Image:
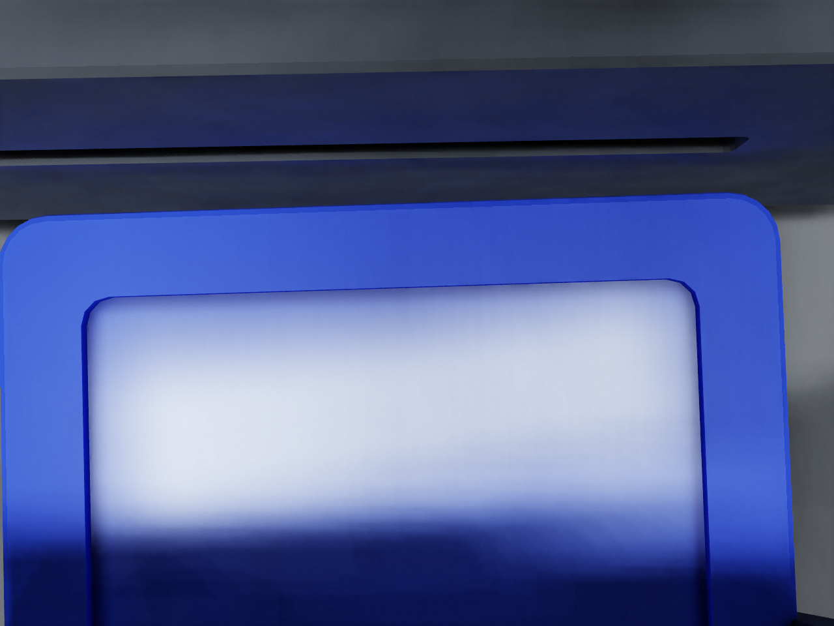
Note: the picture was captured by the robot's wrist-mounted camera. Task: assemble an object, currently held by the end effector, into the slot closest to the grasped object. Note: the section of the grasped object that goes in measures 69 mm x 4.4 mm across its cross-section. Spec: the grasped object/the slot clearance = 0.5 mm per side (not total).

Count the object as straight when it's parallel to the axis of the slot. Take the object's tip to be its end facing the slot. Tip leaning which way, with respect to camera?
Toward the camera.
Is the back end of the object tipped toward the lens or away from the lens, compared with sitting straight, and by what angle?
Away from the lens, 2°
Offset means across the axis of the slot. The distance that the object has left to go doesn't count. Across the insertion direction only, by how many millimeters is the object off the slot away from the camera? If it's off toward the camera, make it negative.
+6.4 mm
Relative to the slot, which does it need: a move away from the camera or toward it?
toward
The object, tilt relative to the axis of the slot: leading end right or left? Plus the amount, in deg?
1° left
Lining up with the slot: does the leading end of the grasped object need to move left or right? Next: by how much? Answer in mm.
5.7 mm left
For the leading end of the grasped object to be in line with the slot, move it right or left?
Left
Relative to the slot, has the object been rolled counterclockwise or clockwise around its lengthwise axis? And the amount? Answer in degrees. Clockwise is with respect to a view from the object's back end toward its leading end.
1° counterclockwise
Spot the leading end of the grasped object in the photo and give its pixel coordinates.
(386, 205)
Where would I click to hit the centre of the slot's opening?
(320, 152)
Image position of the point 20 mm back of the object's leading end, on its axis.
(393, 429)
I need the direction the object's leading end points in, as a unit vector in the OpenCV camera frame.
[-0.03, -1.00, 0.04]
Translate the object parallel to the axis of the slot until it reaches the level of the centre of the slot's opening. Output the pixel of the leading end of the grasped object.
(386, 168)
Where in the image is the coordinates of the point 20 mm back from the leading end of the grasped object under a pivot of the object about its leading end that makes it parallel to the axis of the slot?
(390, 429)
